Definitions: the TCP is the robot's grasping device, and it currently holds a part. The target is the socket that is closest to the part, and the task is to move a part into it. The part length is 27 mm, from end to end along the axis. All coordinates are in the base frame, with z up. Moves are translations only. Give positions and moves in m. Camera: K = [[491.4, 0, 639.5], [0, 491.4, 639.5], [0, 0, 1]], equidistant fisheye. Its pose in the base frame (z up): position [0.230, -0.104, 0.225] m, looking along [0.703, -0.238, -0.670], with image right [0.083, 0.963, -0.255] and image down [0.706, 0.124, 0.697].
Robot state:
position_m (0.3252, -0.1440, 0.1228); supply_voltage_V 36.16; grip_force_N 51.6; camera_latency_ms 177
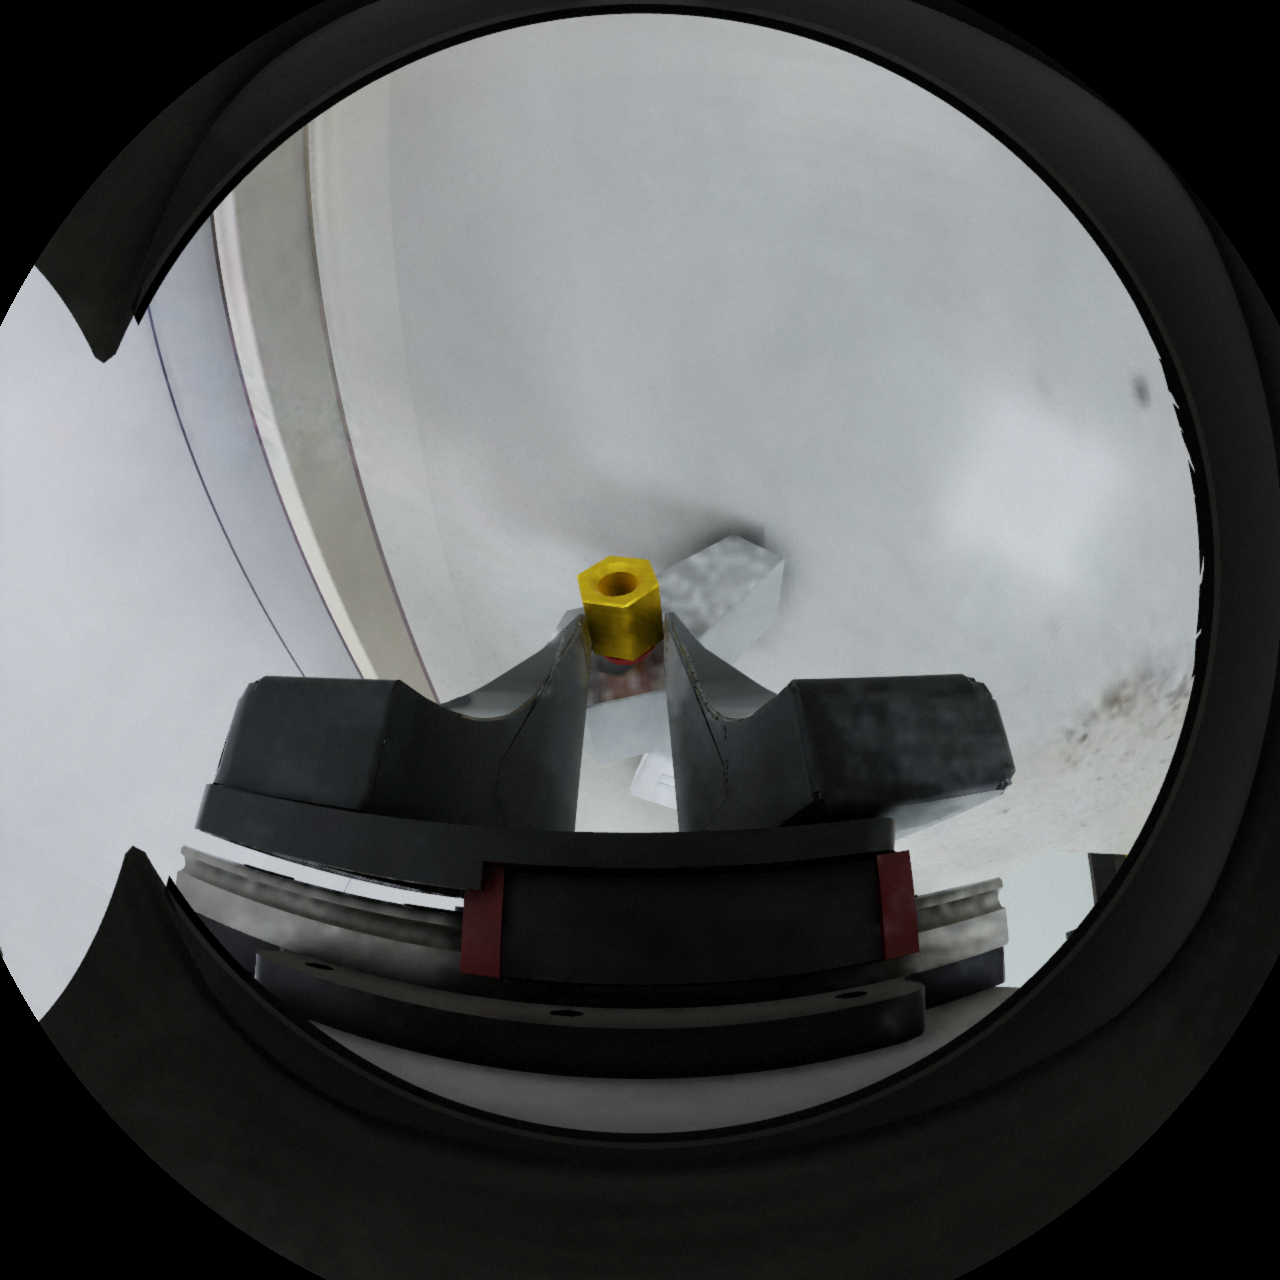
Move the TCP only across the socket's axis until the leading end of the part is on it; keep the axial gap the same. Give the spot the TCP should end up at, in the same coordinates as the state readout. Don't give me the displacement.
(0.3252, -0.1497, 0.1216)
